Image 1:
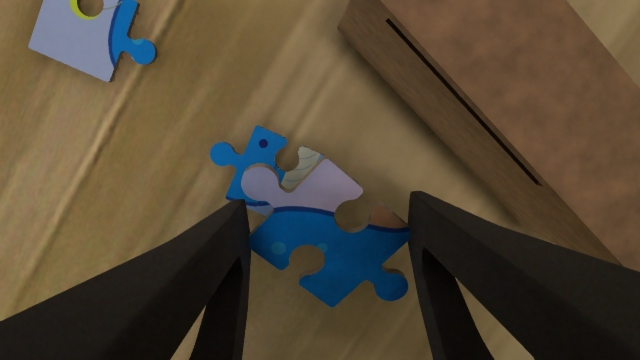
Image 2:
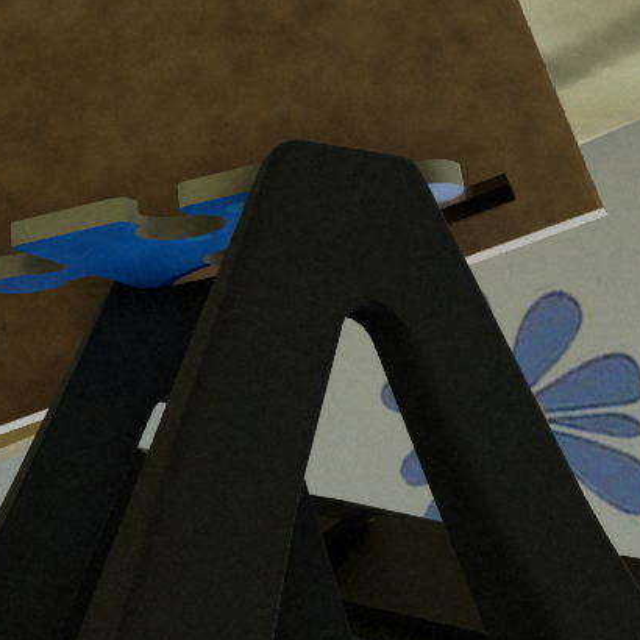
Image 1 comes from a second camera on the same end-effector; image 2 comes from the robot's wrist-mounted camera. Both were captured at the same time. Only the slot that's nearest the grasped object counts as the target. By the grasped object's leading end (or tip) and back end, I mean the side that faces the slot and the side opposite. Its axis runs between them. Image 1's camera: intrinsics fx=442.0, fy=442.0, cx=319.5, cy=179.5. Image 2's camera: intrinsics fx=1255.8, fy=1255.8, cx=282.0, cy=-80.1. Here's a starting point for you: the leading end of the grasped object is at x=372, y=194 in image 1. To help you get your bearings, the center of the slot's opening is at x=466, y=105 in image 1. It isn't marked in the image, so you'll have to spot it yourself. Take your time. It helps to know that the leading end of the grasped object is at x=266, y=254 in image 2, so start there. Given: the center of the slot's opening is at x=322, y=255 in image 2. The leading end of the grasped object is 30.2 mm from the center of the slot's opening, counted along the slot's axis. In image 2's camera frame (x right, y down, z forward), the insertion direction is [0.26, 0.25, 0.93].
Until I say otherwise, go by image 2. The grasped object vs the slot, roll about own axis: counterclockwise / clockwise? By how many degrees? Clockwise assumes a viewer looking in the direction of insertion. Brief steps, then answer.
Across its leading end, its midline runs from x=265, y=244 to x=267, y=264
Matched to the slot, that would run from x=264, y=244 to x=269, y=264
So it's rolled about 8° clockwise
Answer: 8 degrees clockwise

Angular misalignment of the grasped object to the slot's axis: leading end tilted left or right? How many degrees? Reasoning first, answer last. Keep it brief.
Leading end at x=266, y=254
30 mm back along its center line: x=150, y=202
If it were straight, that would be at x=176, y=253
The difference has a component of 29.7 px left
At about 10.25 px/mm, that's 29.7 / 10.25 = 2.9 mm
Its back end leans asin(2.9 / 30) = 6° that way, so its leading end points right
Answer: 6 degrees right

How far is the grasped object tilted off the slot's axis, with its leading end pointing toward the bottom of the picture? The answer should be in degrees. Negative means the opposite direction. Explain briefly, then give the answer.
Leading end at x=266, y=254
30 mm back along its center line: x=150, y=202
If it were straight, that would be at x=176, y=253
The difference has a component of 51.1 px toward the top of the picture
At about 11.2 px/mm, that's 51.1 / 11.2 = 4.6 mm
Its back end leans asin(4.6 / 30) = 9° that way, so its leading end points toward the bottom of the picture
Answer: 9

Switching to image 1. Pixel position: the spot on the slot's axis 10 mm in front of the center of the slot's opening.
x=435, y=136

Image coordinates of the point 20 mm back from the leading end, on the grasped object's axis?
x=316, y=248

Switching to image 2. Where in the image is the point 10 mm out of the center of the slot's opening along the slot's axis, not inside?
x=305, y=255

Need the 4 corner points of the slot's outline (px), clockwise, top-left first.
x=140, y=308, x=505, y=173, x=515, y=199, x=148, y=334

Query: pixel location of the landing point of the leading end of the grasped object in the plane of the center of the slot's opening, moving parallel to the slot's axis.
x=327, y=255

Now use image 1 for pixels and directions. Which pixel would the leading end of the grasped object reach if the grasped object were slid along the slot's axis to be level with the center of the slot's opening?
x=465, y=104
